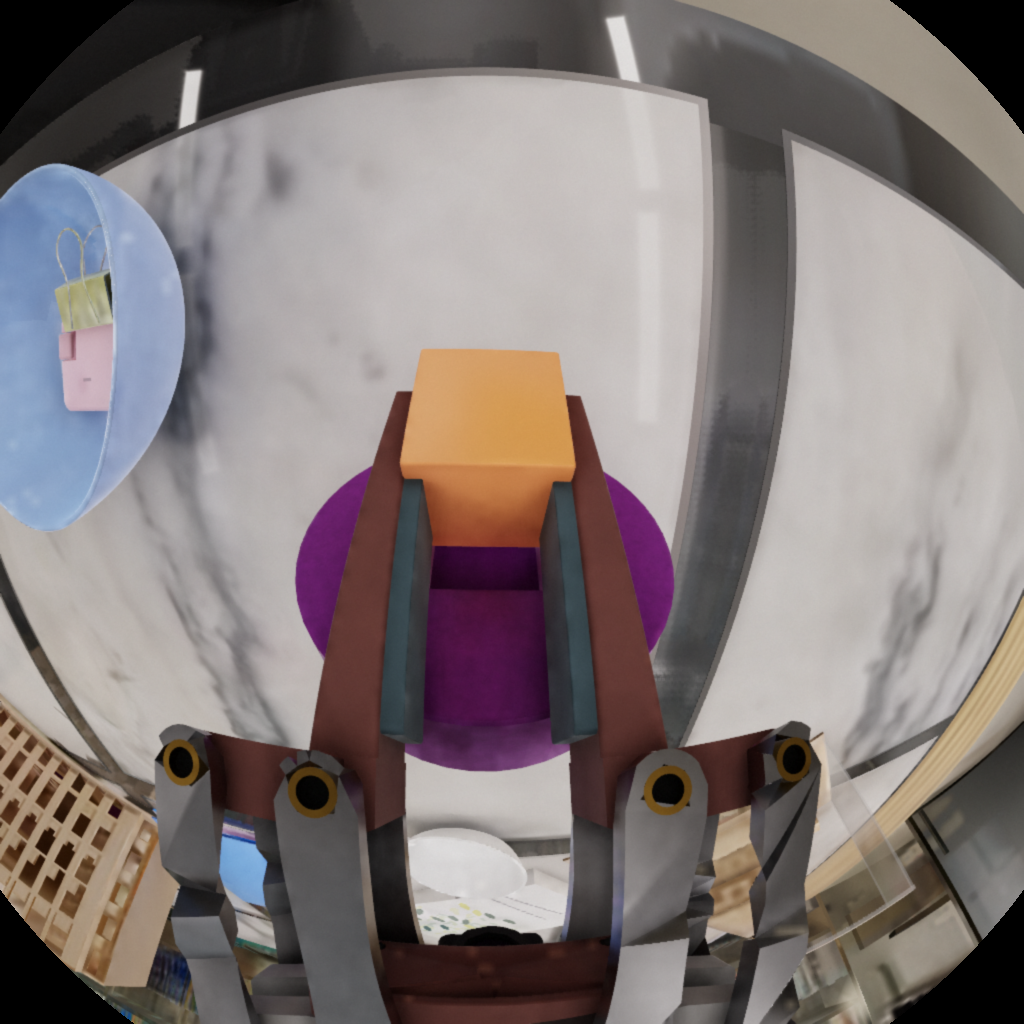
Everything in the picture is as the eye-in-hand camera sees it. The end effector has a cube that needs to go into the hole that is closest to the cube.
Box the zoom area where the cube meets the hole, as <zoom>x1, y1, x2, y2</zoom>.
<zoom>300, 290, 650, 640</zoom>
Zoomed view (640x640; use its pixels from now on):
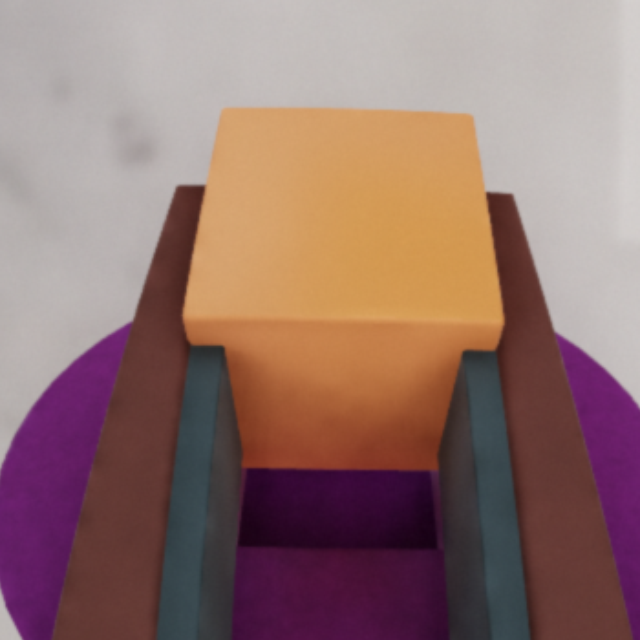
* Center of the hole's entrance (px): (338, 456)
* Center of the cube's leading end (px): (340, 363)
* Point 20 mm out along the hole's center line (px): (340, 336)
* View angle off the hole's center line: 45°
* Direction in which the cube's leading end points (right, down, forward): [-0.06, 0.54, 0.84]
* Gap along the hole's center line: 15.9 mm
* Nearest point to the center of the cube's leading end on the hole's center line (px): (339, 363)
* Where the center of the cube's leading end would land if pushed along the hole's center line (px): (339, 455)
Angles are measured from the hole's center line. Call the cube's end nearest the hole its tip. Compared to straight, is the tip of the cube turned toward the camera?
No
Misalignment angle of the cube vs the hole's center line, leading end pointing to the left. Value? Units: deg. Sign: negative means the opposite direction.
0
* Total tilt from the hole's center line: 16°
